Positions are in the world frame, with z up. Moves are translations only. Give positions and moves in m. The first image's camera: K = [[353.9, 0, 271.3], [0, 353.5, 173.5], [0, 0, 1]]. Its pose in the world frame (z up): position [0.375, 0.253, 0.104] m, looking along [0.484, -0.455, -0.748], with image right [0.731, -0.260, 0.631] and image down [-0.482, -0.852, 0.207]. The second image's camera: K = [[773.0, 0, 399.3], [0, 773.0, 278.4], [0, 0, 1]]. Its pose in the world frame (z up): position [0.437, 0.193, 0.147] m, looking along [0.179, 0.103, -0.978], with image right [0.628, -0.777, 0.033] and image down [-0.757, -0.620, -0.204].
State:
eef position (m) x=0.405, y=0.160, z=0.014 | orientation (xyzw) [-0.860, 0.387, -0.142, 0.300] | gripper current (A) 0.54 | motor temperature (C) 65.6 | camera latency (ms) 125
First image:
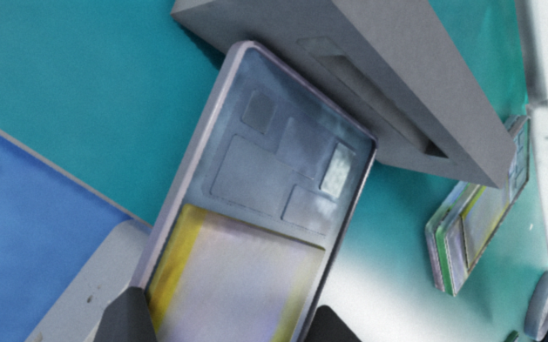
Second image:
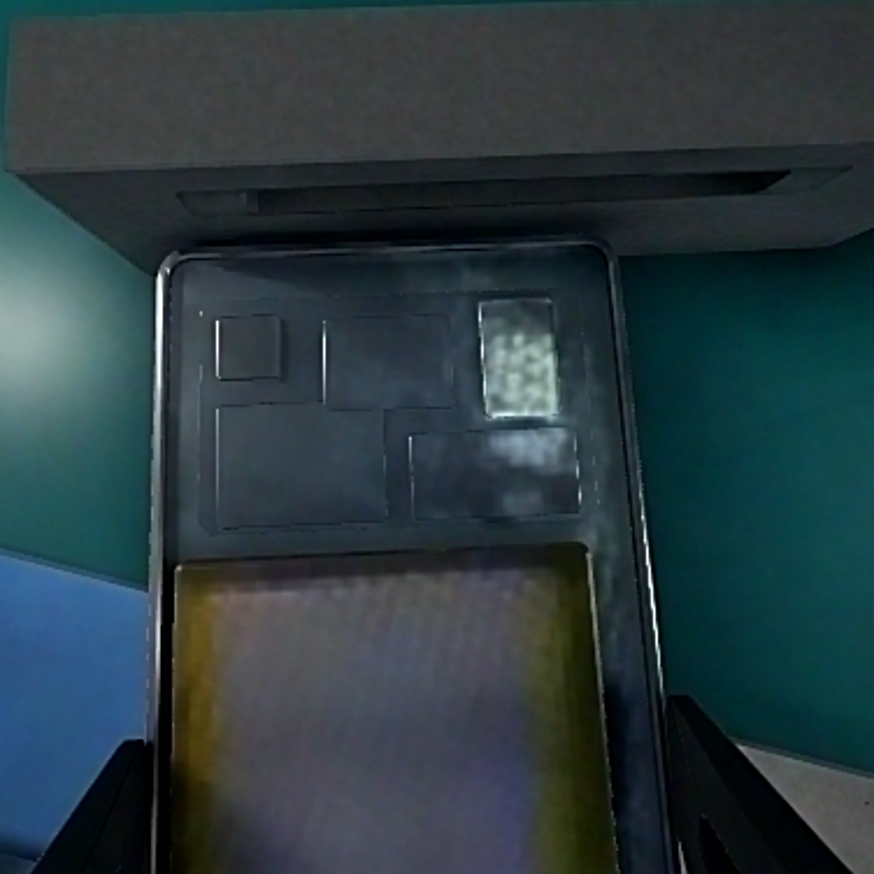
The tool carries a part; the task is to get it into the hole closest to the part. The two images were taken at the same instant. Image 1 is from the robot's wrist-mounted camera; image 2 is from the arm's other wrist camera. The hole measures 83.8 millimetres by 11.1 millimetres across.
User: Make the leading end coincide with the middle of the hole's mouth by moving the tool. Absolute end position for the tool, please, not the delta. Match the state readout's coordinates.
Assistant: x=0.420, y=0.147, z=0.033
